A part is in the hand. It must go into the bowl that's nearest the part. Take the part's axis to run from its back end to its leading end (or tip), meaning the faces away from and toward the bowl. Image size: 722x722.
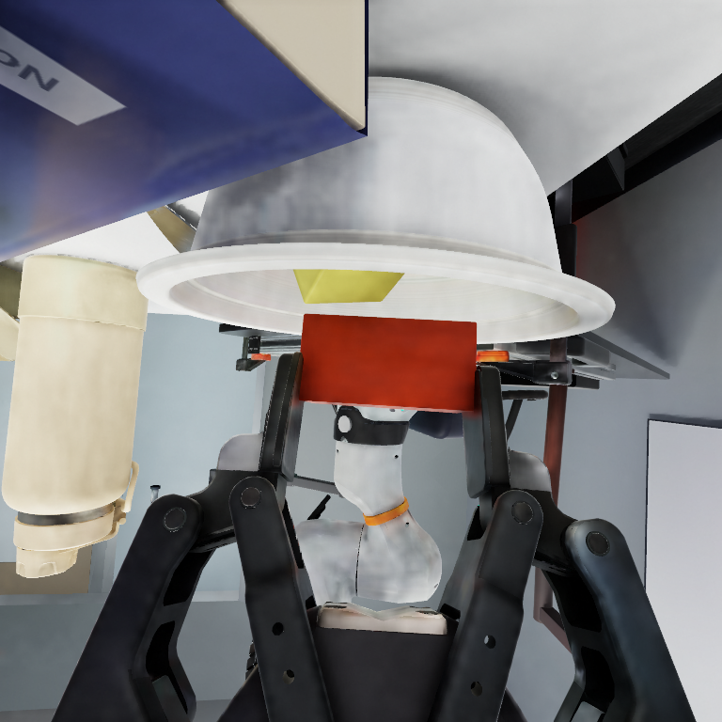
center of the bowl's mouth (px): (370, 320)
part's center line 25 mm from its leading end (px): (384, 394)
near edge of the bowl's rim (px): (366, 268)
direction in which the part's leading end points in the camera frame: [0.07, -0.99, 0.15]
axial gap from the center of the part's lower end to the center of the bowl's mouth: 2.8 mm
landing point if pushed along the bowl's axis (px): (389, 318)
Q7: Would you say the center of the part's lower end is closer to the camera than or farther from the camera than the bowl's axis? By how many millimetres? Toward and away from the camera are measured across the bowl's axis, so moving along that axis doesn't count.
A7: Can't tell exactly from this view: somewhere between 12.0 mm closer and 1.0 mm closer. I'd look again from closer, or from another side.
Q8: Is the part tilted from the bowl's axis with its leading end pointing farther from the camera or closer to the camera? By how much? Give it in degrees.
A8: farther, 5°
